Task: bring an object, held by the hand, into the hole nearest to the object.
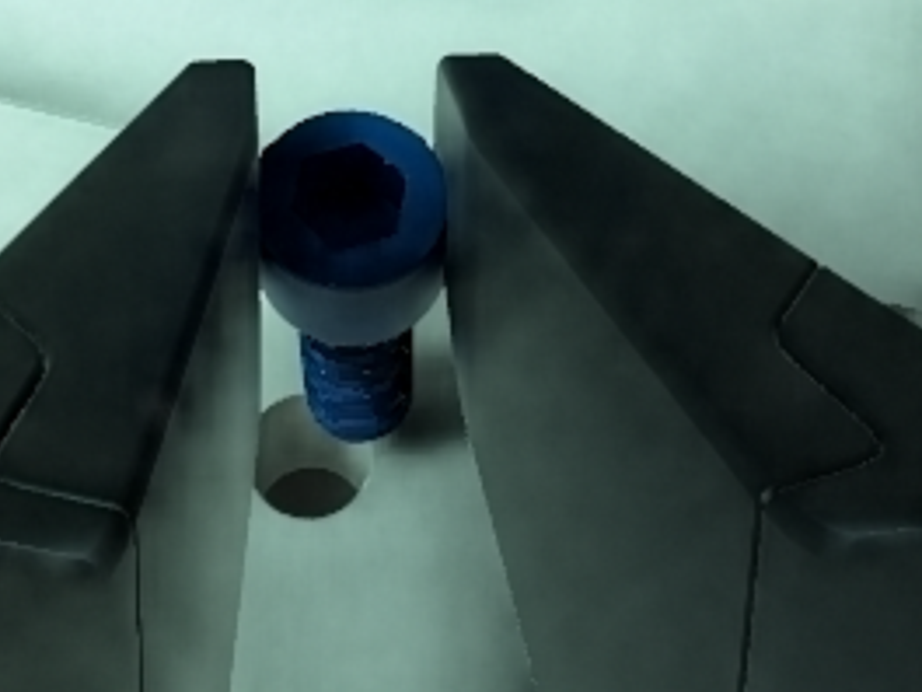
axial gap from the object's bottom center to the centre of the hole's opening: 0.41 cm
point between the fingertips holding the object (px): (328, 136)
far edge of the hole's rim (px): (307, 393)
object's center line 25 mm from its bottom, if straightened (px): (359, 215)
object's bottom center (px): (358, 388)
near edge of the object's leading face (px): (360, 443)
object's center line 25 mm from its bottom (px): (349, 217)
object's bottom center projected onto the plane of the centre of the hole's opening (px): (358, 412)
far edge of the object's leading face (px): (357, 335)
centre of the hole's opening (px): (308, 453)

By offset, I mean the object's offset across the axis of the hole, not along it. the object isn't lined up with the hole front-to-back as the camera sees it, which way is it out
back, away from the camera

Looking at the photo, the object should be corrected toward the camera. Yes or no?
Yes
